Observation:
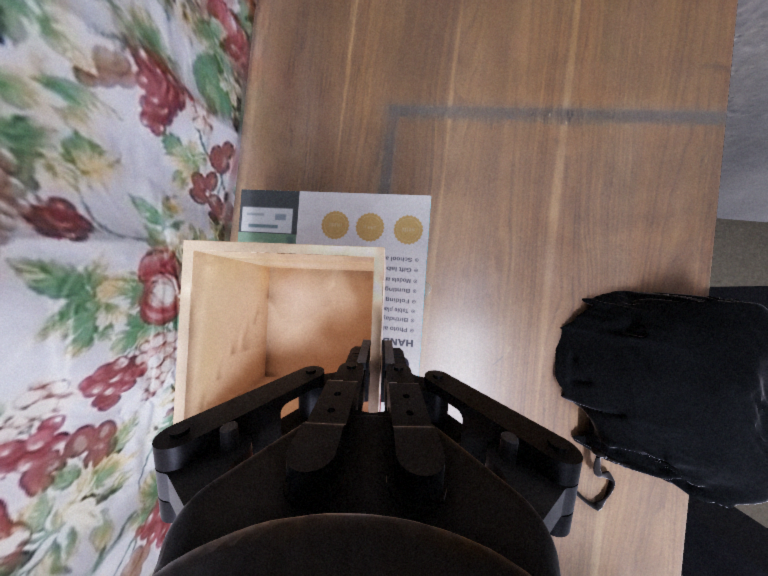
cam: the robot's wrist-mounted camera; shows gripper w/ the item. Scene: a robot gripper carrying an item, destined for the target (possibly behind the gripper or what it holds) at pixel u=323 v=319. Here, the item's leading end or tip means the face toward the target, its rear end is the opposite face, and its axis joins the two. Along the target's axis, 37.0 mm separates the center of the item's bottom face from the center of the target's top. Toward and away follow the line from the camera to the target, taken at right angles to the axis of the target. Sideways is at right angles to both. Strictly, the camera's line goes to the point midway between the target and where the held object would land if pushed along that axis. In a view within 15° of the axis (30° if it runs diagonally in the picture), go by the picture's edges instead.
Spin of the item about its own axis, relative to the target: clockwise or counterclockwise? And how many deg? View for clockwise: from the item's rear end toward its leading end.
counterclockwise, 1.8°
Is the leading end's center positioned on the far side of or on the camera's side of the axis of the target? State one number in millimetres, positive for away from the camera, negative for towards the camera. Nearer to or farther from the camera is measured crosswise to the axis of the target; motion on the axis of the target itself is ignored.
-10
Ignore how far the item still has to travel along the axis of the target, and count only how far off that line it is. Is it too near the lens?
Yes
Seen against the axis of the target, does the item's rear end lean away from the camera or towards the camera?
towards
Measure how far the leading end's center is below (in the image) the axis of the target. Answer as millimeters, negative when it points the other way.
+8
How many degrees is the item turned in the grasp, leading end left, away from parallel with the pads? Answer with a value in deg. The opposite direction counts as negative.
-0.9
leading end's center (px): [322, 328]
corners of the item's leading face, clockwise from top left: [264, 261], [386, 265], [381, 396], [258, 391]
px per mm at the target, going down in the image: 0.9
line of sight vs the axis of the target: 20.6°
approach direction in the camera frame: [0.09, 0.01, 1.00]
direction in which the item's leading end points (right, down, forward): [0.01, 0.02, 1.00]
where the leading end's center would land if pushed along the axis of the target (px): [334, 323]
